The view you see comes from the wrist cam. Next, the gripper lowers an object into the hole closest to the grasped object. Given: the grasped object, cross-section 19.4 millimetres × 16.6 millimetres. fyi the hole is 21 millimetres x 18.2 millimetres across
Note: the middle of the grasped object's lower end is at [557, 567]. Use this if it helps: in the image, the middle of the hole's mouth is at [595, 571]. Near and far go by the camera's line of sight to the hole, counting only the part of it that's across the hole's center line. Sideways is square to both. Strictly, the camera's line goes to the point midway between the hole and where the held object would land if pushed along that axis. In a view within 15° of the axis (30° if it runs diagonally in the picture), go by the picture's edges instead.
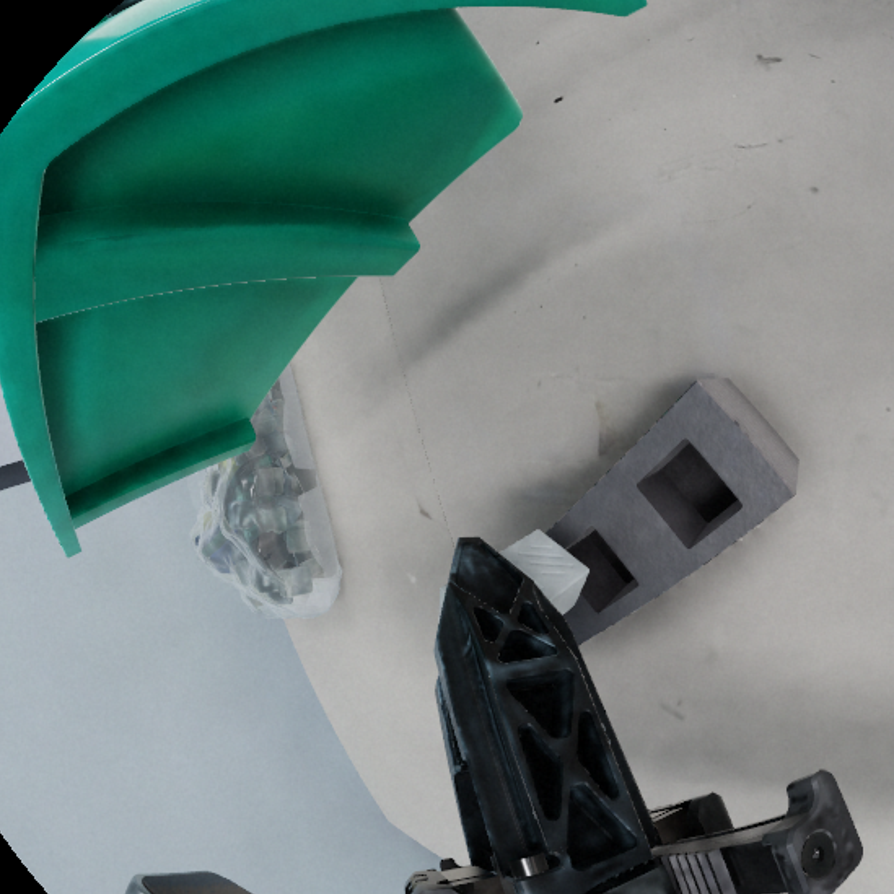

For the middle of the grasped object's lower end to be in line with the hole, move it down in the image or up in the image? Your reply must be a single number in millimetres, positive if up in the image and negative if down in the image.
-7.4
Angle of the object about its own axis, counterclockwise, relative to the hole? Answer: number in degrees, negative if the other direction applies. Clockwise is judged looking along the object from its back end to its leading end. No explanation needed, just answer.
20
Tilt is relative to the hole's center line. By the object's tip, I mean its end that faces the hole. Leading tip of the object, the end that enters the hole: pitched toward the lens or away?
Toward the lens
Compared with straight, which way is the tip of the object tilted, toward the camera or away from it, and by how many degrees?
Toward the camera, 11°
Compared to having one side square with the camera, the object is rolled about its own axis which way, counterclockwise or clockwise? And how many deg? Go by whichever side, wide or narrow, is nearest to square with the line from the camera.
counterclockwise, 23 degrees
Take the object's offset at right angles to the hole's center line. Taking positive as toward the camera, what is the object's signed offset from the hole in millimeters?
-6.8 mm
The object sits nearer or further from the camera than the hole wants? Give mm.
Further, 6.8 mm.
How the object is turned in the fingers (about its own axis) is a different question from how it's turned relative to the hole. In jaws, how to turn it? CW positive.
+6°
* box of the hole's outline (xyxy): [553, 524, 640, 614]
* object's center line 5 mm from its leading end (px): [545, 575]
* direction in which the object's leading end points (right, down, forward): [0.70, -0.34, 0.62]
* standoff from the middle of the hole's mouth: 4.0 mm
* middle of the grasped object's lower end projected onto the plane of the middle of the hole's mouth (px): [564, 562]
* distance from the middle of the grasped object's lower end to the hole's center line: 10.0 mm
